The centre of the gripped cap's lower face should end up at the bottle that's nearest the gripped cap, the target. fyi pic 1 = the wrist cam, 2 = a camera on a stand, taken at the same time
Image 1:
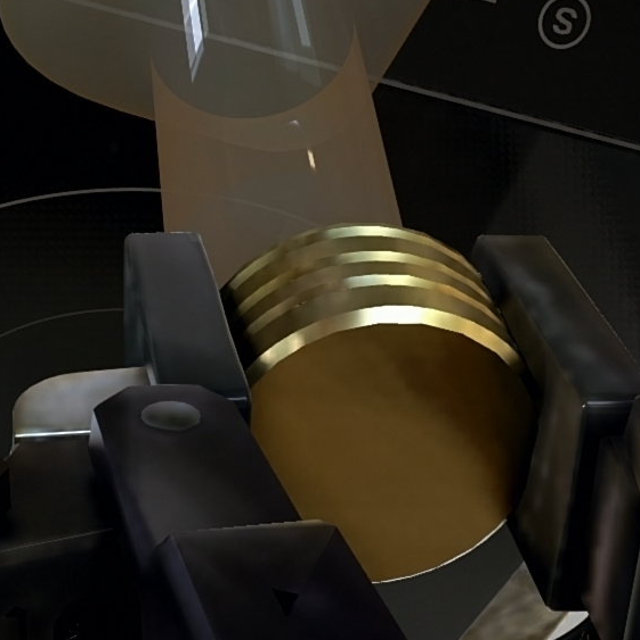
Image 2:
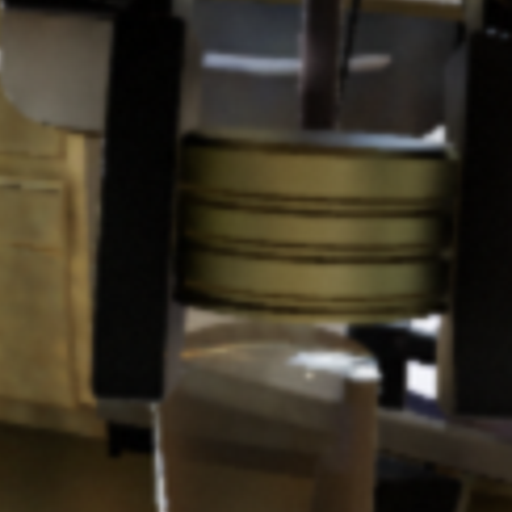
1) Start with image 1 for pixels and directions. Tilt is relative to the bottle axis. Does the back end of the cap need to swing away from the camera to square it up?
Yes
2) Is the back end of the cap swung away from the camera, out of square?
No
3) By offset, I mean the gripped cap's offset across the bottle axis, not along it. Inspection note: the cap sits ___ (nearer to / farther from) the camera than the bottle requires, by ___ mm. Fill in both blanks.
Farther from, 2.0 mm
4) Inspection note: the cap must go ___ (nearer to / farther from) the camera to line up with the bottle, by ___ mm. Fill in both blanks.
Nearer to, 2.0 mm
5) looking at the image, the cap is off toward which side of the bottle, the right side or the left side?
the right side
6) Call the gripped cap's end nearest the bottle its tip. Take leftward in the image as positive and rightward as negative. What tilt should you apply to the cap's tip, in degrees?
-4°
